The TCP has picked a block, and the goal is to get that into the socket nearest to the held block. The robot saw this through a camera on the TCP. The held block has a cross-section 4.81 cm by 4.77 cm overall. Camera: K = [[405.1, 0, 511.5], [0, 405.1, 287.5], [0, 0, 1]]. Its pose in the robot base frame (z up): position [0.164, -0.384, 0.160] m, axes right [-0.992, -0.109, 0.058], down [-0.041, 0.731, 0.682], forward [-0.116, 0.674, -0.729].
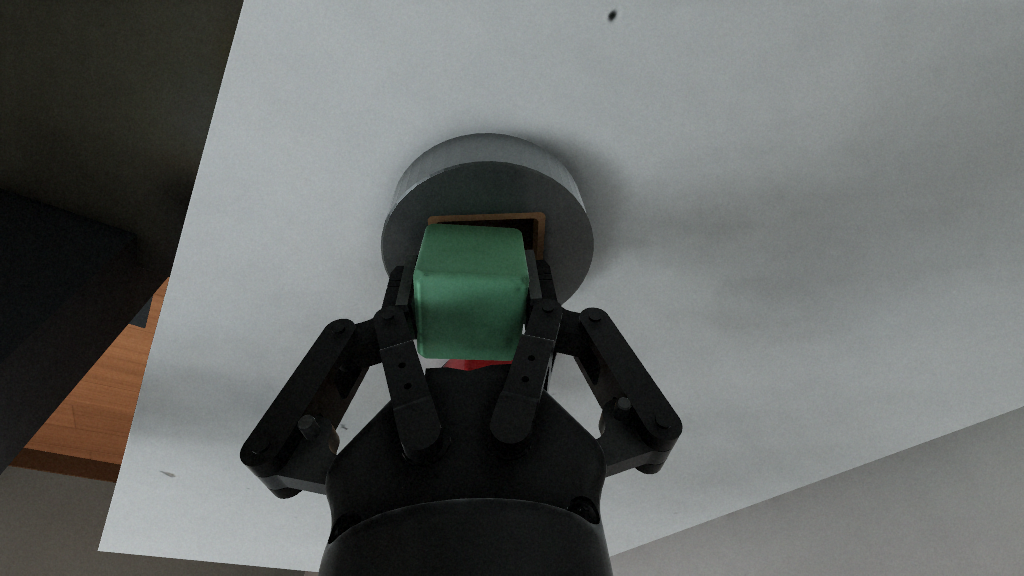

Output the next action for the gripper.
Swing the block's back end 8.3° further from the camera, pivoting on its leading end. Twist it 6.0° anticlockwise, as seen from its back end. Move the block 8.8 mm to the right. Then slide it straight in.
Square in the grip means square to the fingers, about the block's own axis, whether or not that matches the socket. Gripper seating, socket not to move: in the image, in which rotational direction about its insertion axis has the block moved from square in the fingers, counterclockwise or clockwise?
Clockwise
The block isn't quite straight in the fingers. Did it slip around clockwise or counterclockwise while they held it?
It slipped around clockwise, 5.6 degrees.
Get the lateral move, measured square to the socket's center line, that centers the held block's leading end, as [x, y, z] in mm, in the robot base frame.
[-8.7, -0.5, 0.0]
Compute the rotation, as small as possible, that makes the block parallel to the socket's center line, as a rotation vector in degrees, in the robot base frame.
[-8, -1, 0]
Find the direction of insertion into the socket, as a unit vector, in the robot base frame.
[0.00, 0.00, -1.00]
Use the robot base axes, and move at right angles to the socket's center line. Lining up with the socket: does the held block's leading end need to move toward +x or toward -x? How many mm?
-x, 8.7 mm
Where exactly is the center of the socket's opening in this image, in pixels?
[489, 260]
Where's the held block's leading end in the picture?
[472, 265]
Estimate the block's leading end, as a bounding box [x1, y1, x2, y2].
[426, 221, 521, 302]
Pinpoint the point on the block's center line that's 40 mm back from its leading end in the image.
[470, 311]
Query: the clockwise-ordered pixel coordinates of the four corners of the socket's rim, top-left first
[434, 221], [538, 218], [535, 293], [446, 297]
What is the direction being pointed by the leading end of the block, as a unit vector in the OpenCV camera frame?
[-0.05, -0.57, 0.82]
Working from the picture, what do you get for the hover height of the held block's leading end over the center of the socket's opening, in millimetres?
3.7 mm
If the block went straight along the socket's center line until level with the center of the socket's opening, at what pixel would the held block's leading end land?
[473, 260]
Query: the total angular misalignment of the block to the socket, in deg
8.3°
